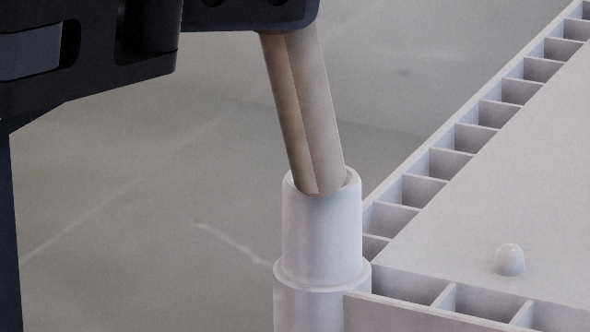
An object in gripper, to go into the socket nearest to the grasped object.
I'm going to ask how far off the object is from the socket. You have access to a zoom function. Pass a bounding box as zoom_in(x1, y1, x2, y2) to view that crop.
zoom_in(230, 10, 520, 300)
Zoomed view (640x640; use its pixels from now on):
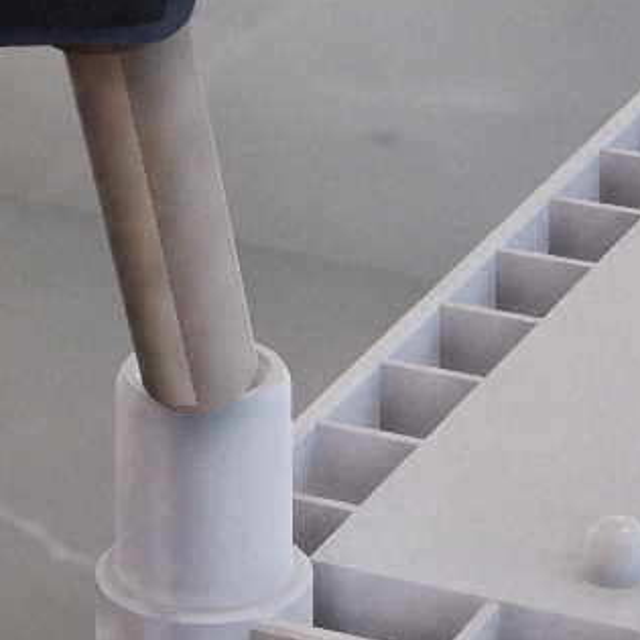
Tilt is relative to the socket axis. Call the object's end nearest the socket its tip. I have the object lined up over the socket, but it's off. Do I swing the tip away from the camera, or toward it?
Toward the camera.
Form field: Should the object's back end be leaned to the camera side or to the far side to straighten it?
The back end should be leaned 7° to the far side.
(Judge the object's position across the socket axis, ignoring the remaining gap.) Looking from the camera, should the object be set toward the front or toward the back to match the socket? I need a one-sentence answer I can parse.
It should be set toward the back.
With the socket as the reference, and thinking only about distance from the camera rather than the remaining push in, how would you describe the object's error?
Closer to the camera than the target
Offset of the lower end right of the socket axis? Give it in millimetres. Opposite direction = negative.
-0.2
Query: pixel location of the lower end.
[201, 390]
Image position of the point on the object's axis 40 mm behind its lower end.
[134, 83]
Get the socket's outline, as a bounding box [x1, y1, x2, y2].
[137, 341, 269, 396]
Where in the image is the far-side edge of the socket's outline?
[203, 341]
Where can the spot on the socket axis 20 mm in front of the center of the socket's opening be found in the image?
[203, 208]
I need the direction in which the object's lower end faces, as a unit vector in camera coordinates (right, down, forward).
[0.19, 0.84, 0.52]
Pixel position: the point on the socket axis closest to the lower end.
[203, 351]
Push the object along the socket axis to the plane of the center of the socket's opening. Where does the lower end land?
[202, 407]
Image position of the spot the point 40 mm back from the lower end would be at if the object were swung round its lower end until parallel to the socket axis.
[201, 58]
